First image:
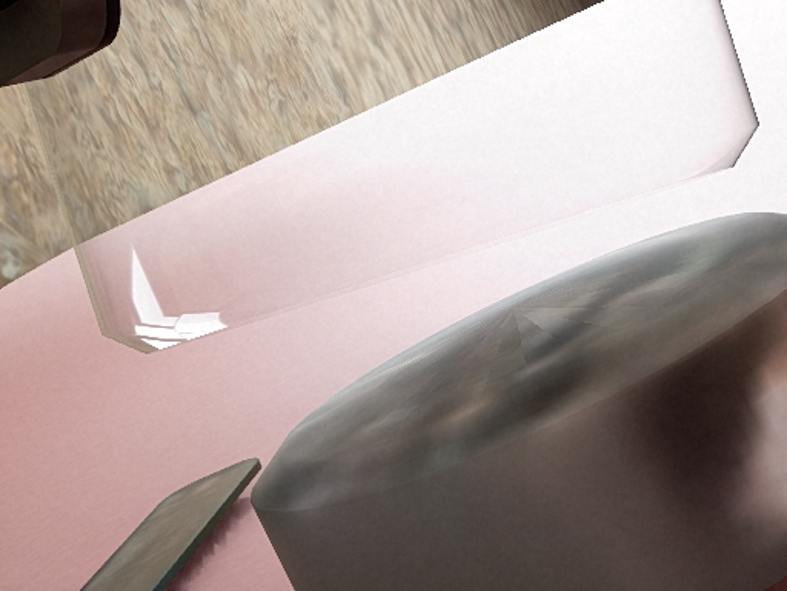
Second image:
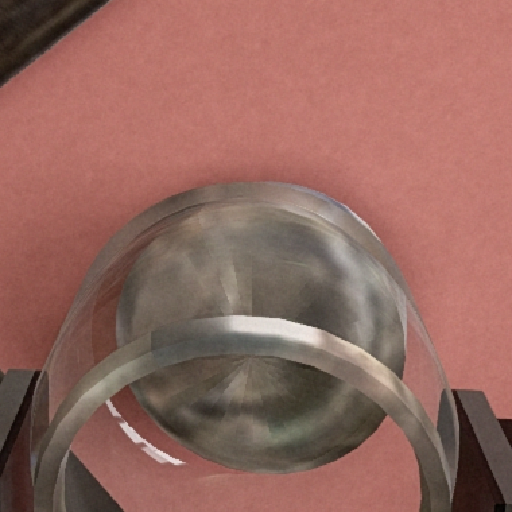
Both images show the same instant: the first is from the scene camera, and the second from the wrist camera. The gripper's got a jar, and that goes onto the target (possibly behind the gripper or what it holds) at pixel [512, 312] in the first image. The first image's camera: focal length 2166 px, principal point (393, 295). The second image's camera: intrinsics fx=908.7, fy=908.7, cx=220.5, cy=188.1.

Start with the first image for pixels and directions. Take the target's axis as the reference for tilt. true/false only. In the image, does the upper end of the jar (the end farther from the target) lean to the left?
false
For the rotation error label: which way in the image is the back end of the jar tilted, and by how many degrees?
Right, 8°
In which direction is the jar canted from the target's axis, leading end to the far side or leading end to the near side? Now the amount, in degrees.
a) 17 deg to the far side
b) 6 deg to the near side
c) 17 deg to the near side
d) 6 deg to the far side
b
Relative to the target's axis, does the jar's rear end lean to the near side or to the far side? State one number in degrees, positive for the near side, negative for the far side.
-6
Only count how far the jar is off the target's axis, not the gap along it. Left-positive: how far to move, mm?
-5 mm
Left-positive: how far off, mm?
5 mm
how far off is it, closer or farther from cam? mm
farther, 6 mm
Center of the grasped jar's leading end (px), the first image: (439, 260)
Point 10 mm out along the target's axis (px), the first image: (473, 230)
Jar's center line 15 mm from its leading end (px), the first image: (398, 132)
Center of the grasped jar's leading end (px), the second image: (244, 341)
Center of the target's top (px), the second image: (250, 355)
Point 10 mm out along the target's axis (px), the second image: (242, 375)
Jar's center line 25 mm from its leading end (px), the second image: (243, 399)
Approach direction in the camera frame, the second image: [0.21, -0.28, 0.94]
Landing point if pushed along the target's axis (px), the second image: (250, 326)
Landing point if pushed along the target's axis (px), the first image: (470, 324)
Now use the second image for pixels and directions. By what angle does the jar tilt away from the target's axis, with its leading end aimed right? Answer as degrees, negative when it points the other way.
-10
